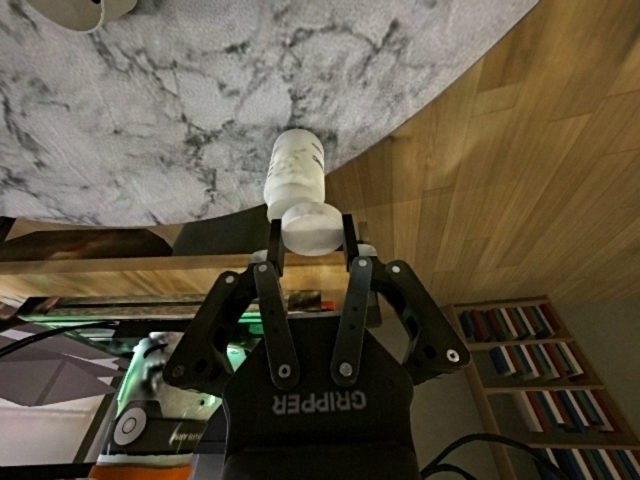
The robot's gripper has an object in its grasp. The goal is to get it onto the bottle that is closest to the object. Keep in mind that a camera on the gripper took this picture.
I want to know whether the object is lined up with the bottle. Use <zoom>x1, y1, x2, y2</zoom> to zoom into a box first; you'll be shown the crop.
<zoom>230, 140, 410, 320</zoom>
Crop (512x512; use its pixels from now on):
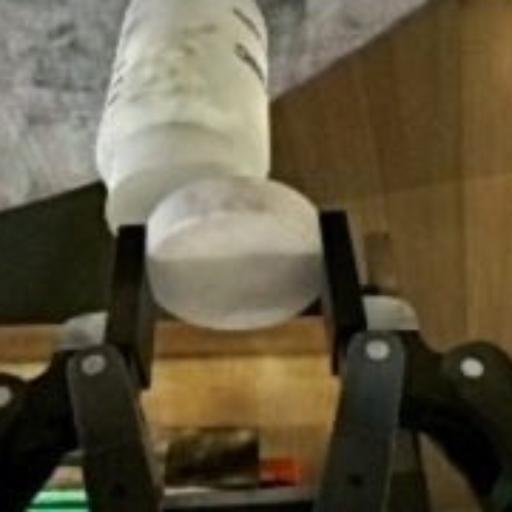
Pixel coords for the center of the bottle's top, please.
[178, 219]
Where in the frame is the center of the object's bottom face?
[235, 241]
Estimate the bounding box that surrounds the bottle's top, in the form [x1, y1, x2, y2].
[105, 165, 250, 265]
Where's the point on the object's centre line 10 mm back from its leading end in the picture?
[236, 270]
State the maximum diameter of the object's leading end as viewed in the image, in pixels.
179 px
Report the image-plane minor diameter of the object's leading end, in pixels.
121 px
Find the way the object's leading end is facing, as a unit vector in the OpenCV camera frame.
[-0.03, -0.78, 0.62]
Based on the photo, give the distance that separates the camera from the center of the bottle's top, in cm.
18.9 cm
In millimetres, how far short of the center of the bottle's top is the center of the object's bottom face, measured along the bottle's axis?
13 mm
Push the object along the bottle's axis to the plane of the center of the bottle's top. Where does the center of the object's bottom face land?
[236, 207]
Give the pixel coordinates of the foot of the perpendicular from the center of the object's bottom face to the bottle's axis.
[175, 253]
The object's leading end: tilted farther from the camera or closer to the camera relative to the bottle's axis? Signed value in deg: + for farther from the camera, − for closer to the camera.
0
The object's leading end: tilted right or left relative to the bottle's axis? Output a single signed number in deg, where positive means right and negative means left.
-1
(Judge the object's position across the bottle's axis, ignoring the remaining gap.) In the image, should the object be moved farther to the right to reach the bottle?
No
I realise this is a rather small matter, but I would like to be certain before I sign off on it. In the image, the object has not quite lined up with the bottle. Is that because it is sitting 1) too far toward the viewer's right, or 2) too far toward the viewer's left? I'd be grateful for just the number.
1
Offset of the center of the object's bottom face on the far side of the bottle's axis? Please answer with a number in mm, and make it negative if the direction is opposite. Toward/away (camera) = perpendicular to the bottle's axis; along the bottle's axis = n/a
-7
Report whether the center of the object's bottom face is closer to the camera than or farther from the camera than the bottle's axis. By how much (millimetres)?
closer, 7 mm
